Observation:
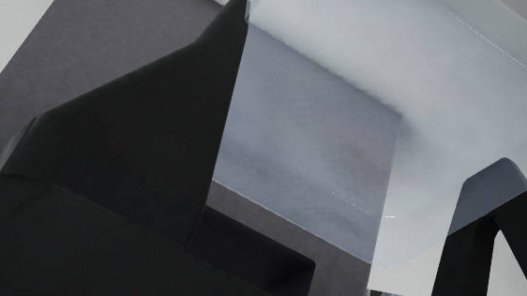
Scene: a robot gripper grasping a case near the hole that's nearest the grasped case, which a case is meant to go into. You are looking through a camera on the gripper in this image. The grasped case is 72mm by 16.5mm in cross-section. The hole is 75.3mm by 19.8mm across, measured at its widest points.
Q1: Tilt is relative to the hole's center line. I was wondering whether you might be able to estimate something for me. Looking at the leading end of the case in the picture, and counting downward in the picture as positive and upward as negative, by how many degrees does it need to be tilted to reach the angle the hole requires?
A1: -8°
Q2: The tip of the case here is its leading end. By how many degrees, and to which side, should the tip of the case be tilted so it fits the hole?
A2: 5° to the right
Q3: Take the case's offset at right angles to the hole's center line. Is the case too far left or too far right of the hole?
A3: right
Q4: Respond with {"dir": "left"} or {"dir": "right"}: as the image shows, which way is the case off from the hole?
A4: {"dir": "right"}
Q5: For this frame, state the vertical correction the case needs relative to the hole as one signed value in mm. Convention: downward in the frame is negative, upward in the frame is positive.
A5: -6.6 mm
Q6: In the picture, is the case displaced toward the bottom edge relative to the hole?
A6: No
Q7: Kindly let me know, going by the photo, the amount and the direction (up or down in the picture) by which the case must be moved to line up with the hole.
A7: Down, 6.6 mm
